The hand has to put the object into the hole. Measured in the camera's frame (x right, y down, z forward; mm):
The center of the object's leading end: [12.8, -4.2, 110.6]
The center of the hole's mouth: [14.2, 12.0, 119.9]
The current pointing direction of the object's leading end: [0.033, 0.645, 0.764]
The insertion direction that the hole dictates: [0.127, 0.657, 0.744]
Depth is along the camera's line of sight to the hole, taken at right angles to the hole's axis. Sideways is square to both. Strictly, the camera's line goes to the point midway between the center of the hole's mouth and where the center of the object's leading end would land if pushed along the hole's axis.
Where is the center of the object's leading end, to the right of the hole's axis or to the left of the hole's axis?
right
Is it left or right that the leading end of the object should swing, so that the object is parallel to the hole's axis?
right
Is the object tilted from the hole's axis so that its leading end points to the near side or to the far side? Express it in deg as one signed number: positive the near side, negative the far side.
-1.1
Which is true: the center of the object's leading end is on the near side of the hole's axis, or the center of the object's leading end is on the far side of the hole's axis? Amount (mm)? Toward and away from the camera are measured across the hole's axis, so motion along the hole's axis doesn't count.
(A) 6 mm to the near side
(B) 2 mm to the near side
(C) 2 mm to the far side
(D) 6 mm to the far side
D
